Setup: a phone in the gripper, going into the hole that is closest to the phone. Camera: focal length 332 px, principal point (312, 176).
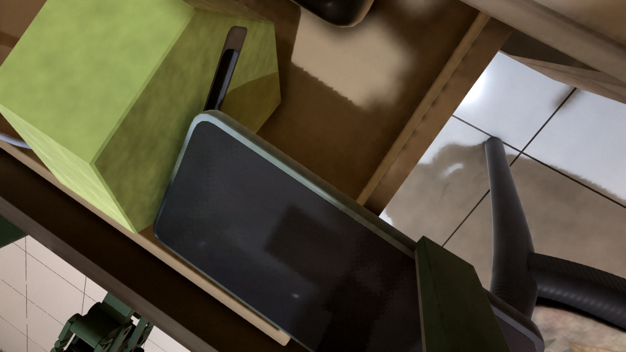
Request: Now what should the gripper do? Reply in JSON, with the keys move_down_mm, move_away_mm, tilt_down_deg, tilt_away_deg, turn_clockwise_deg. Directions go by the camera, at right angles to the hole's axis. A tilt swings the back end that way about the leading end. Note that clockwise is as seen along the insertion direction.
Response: {"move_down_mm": -26.7, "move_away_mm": 2.9, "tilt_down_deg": -2, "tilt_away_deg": -3, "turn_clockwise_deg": -2}
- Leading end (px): (175, 173)
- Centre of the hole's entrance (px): (206, 126)
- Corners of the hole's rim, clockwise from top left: (224, 48), (239, 49), (193, 184), (178, 193)
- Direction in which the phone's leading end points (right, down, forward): [-0.83, -0.56, 0.07]
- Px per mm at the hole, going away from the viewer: 0.9
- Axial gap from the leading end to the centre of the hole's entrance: 2.2 mm
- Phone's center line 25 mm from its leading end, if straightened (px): (218, 201)
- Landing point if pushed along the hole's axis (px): (172, 170)
